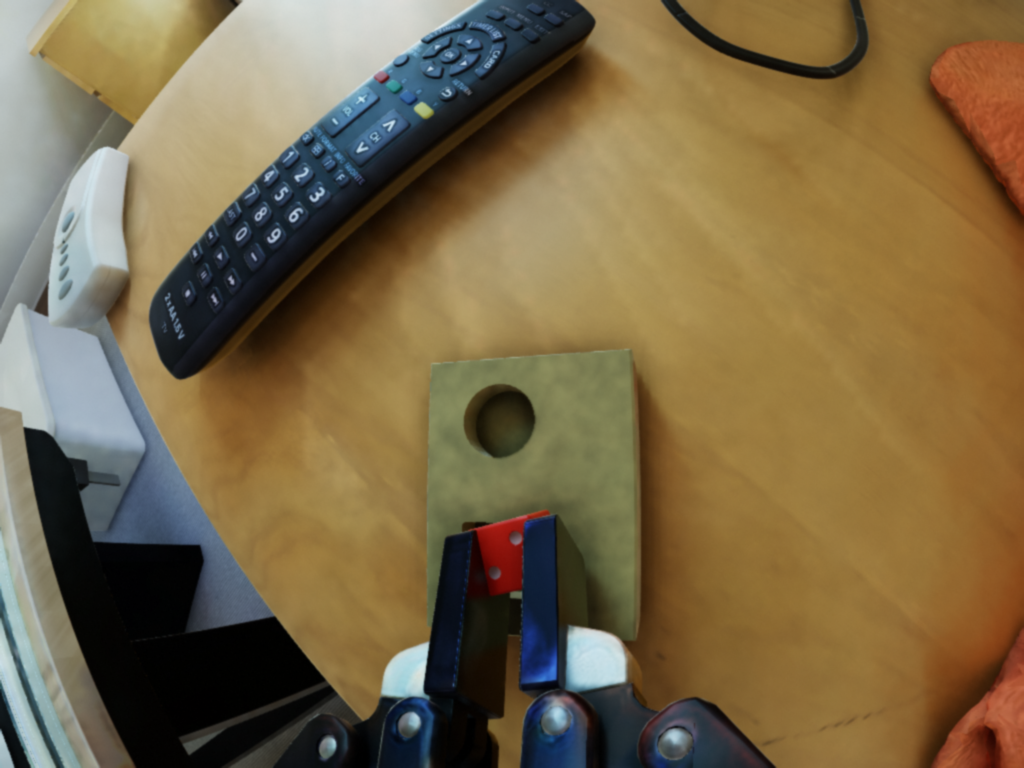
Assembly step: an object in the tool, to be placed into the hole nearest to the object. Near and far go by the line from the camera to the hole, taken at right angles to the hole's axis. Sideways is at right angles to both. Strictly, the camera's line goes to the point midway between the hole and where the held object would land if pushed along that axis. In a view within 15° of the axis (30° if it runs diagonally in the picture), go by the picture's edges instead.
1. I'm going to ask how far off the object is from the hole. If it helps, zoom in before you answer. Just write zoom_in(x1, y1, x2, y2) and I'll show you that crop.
zoom_in(380, 400, 650, 670)
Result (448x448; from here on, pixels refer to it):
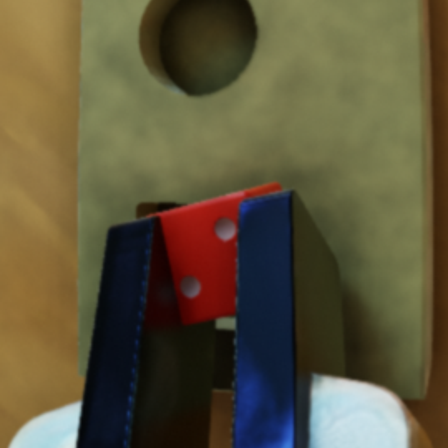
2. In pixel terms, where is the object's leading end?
[245, 244]
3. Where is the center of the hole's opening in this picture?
[195, 266]
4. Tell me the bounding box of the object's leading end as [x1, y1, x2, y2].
[184, 180, 309, 305]
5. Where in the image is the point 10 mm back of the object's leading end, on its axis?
[222, 255]
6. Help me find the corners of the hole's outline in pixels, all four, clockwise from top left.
[136, 202], [257, 204], [256, 330], [135, 322]
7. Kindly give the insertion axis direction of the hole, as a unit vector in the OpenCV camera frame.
[0.28, 0.21, 0.94]
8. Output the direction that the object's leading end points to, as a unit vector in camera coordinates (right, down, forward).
[0.34, 0.15, 0.93]
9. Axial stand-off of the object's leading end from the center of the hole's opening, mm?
2.1 mm
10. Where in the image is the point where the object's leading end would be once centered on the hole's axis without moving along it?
[190, 267]
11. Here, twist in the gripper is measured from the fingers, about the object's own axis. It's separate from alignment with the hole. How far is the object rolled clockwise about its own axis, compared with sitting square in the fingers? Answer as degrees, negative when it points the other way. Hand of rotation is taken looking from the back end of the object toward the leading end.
-3
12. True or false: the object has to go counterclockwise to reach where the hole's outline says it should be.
False.
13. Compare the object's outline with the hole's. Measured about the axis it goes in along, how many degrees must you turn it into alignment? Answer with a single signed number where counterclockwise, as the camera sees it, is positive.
-15 degrees
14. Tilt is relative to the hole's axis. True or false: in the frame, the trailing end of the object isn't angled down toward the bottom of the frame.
False
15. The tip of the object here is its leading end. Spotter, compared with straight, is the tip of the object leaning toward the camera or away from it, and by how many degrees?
Toward the camera, 5°
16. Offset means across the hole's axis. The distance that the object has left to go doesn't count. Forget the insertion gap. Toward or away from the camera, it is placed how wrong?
Too much toward the camera
